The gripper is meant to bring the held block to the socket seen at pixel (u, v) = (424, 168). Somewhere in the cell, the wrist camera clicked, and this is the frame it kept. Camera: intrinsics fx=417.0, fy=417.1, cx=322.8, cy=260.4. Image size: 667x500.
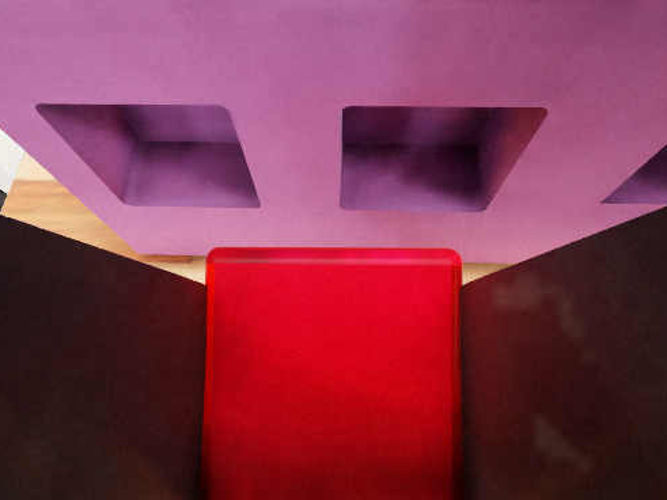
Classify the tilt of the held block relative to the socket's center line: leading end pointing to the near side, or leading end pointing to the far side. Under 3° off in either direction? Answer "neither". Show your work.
If it were straight, the held block would be seen about 67° from end-on
It's seen about 86° from end-on
Its tail end leans 86 - 67 = 19° to the far side, so its leading end points to the near side
So: near side

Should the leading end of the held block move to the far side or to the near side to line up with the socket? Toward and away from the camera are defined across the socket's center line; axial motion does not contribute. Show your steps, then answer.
Leading end at (335, 255), socket at (424, 168)
Gap along the axis ≈ 21.9 mm
Pushed straight in, it lands at (339, 133)
Its miss has a component of 40.0 px to the near side
Scale that way ≈ 3.55 px/mm
Offset = 40.0 / 3.55 = 11.3 mm
So: far side

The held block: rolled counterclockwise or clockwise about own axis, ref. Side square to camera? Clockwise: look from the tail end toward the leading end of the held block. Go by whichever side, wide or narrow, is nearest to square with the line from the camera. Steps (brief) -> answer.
Across its leading end, its midline runs from (237, 254) to (437, 256)
Square to the camera, that would run from (236, 254) to (436, 256)
So it's rolled about 2° counterclockwise
So: counterclockwise

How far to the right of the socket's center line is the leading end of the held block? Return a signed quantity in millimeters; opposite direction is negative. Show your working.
Leading end at (335, 255), socket at (424, 168)
Gap along the axis ≈ 21.9 mm
Pushed straight in, it lands at (339, 133)
Its miss has a component of 84.3 px left
Scale that way ≈ 5.78 px/mm
Offset = 84.3 / 5.78 = 14.6 mm
So: -14.6

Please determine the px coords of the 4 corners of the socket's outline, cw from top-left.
(340, 105), (552, 107), (483, 212), (339, 210)

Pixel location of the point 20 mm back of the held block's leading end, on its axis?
(334, 395)

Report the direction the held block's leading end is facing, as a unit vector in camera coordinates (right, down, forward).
[0.01, -1.00, 0.06]

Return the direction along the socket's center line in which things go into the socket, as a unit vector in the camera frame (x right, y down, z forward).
[0.04, -0.92, 0.38]

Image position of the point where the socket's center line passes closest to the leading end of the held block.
(431, 280)

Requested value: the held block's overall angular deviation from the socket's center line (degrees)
19°
